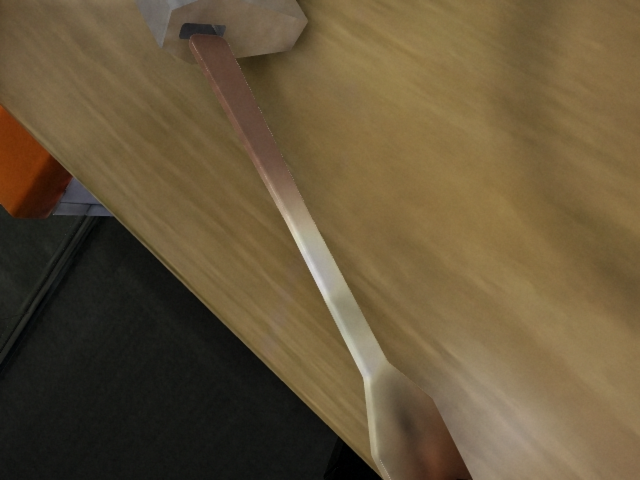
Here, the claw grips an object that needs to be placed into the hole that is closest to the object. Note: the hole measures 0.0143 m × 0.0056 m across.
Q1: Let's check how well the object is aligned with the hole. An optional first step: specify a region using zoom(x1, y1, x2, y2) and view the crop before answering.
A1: zoom(120, 0, 290, 170)
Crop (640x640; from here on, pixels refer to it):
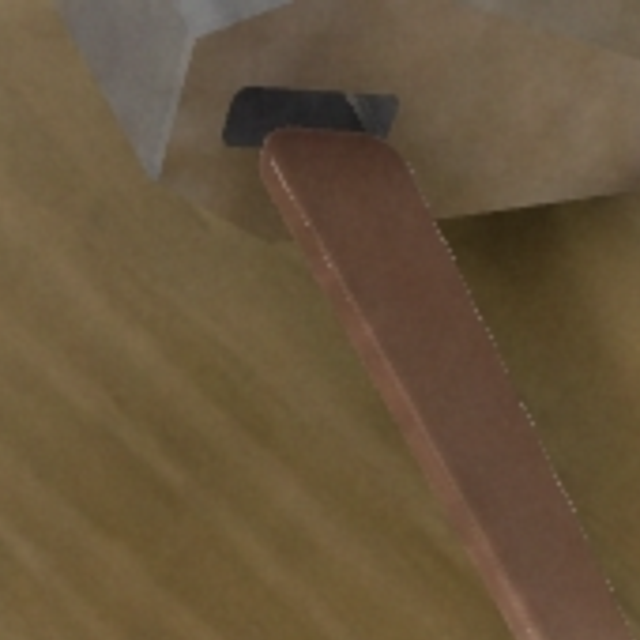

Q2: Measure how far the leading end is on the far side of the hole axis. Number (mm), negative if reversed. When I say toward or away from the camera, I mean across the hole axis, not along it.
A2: -1.5

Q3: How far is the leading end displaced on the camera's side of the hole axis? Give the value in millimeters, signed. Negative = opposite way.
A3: 1.5

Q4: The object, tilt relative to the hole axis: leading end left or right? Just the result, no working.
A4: Right

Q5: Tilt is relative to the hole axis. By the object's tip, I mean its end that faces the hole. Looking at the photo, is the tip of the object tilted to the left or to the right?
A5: To the right.

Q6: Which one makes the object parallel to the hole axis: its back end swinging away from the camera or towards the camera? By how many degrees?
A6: Away, 2°

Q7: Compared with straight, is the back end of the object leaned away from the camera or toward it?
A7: Toward the camera

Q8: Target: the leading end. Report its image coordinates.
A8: (320, 140)

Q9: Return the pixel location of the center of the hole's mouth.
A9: (313, 120)

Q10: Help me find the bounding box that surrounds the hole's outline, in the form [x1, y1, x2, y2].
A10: [217, 85, 403, 151]

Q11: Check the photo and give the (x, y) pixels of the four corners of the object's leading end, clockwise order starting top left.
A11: (258, 118), (389, 129), (376, 159), (248, 151)

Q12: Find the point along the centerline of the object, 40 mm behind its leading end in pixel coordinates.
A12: (550, 588)

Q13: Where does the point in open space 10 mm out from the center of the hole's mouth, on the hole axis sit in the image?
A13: (373, 226)

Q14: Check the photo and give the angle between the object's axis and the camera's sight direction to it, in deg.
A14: 51°

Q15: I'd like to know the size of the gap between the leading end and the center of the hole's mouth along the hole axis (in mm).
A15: 2.9 mm

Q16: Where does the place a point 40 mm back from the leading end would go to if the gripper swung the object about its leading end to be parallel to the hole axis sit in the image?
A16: (572, 582)

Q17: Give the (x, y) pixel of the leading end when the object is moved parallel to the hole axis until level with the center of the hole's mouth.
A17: (303, 109)
